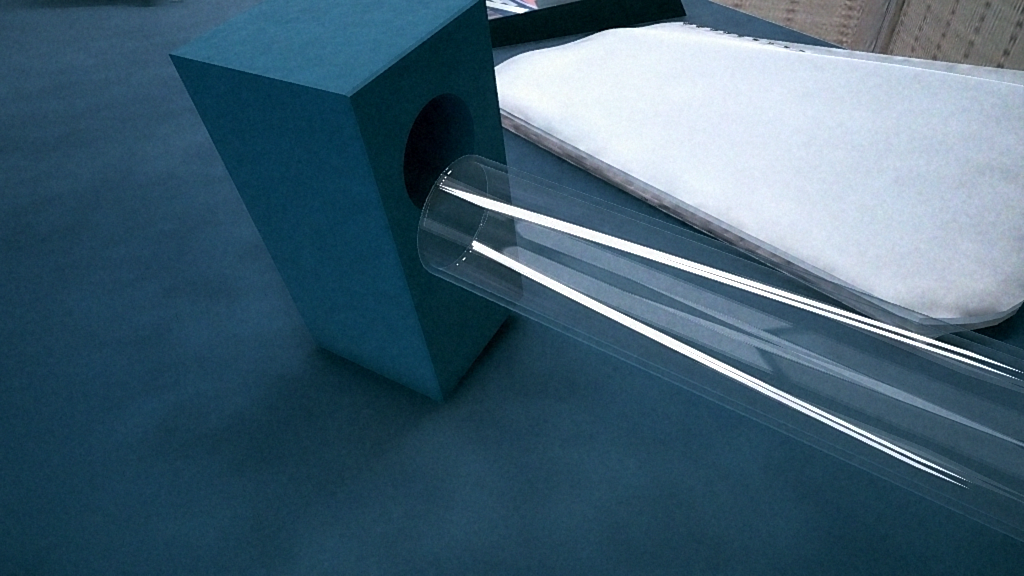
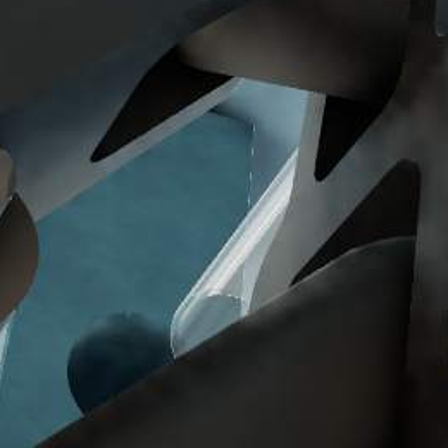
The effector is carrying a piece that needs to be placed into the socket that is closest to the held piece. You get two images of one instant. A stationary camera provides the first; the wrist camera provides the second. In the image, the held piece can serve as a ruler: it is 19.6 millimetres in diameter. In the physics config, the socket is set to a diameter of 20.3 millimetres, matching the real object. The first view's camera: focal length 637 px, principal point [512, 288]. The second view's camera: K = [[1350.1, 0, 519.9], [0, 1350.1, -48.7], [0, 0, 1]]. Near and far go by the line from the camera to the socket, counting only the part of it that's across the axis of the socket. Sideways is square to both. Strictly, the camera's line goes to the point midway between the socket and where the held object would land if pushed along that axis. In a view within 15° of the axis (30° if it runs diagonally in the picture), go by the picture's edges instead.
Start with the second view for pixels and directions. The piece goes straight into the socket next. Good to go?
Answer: Not yet. Swing the piece's back end 5° nearer to the camera, pivoting on its leading end. Shift the piece 8.5 mm to the left and 7.0 mm nearer to the camera. Then push it straight in.
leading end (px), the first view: [455, 215]
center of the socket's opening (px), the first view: [441, 154]
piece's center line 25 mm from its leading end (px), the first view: [599, 273]
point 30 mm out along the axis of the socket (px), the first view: [603, 197]
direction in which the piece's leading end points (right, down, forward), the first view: [-0.85, -0.37, 0.37]
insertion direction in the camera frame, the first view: [-0.86, -0.30, 0.42]
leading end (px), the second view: [231, 346]
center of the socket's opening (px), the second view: [135, 374]
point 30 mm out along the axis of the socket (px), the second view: [216, 270]
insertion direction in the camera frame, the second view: [-0.53, 0.64, 0.55]
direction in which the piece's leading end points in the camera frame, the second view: [-0.54, 0.69, 0.48]
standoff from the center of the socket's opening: 9.8 mm
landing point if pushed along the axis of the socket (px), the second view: [205, 377]
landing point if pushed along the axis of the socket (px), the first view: [405, 199]
